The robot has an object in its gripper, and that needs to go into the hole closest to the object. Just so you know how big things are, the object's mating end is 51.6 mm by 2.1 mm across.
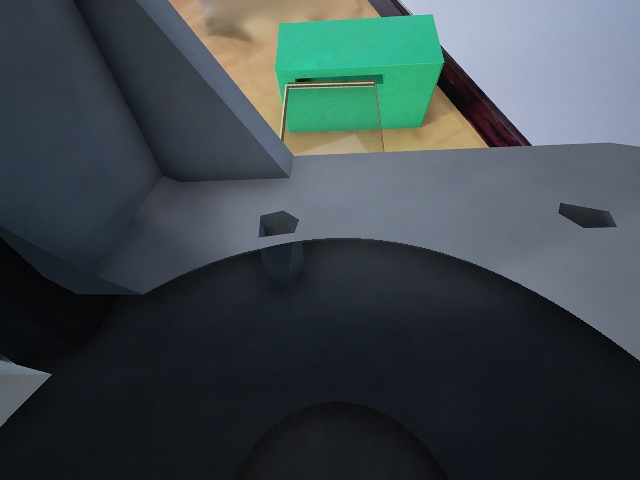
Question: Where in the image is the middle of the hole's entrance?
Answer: (339, 81)
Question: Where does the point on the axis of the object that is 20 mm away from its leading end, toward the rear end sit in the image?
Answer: (330, 106)
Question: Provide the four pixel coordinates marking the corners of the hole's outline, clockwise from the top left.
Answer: (294, 78), (385, 74), (383, 83), (296, 88)
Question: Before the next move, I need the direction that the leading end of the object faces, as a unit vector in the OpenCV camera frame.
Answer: [0.01, -0.90, 0.43]
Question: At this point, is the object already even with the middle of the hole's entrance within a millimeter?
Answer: no
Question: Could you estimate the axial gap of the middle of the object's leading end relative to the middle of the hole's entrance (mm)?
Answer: 16.9
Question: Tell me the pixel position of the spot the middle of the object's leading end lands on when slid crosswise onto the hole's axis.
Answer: (340, 100)
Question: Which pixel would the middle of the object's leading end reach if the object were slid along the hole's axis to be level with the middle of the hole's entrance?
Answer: (330, 62)
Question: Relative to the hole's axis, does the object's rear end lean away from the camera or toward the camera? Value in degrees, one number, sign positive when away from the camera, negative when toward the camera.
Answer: -2.7
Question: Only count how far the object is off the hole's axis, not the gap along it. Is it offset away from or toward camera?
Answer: Toward
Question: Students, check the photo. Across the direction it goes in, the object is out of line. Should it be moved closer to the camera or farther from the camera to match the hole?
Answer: Farther
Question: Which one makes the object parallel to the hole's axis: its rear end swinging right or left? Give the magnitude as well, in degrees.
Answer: 0.4 deg right
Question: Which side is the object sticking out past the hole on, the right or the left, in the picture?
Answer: left
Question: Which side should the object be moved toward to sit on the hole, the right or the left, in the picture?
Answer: right
